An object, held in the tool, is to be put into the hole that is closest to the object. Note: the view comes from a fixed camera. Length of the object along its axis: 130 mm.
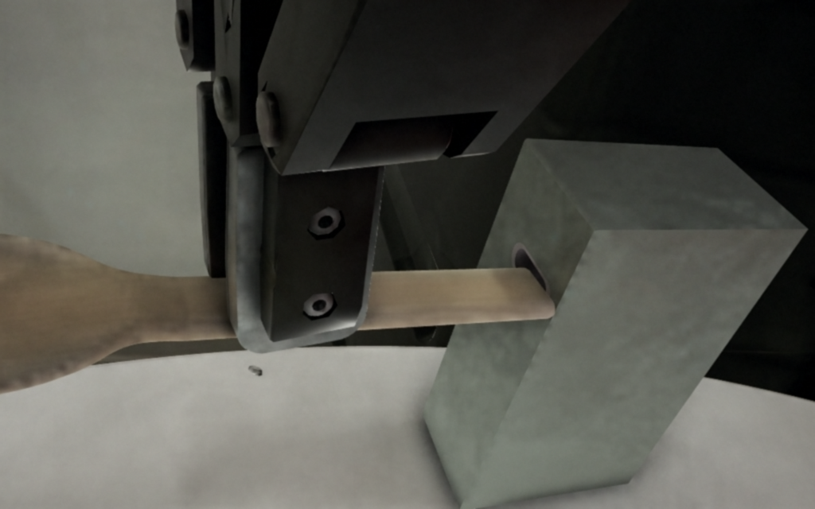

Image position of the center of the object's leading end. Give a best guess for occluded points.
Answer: [539, 292]
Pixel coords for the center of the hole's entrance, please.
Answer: [529, 275]
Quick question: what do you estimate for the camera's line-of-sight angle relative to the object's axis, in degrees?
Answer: 50
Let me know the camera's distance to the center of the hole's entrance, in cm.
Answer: 16.3 cm
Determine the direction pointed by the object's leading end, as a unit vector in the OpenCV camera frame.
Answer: [0.86, 0.00, 0.50]
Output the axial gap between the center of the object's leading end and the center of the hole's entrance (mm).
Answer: 1
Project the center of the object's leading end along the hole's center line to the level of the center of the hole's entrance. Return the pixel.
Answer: [543, 292]
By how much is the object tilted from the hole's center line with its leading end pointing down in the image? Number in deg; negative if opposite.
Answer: 0
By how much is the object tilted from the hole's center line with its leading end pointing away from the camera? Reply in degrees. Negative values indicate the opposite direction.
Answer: 8
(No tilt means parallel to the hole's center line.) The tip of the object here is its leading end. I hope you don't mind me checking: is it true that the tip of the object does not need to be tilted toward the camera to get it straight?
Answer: No
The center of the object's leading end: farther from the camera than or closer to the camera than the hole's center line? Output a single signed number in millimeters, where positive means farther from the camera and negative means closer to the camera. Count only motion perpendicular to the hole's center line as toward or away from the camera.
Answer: -5
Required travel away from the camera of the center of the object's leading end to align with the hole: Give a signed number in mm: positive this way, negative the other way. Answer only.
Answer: 5
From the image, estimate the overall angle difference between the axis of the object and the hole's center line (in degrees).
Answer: 8
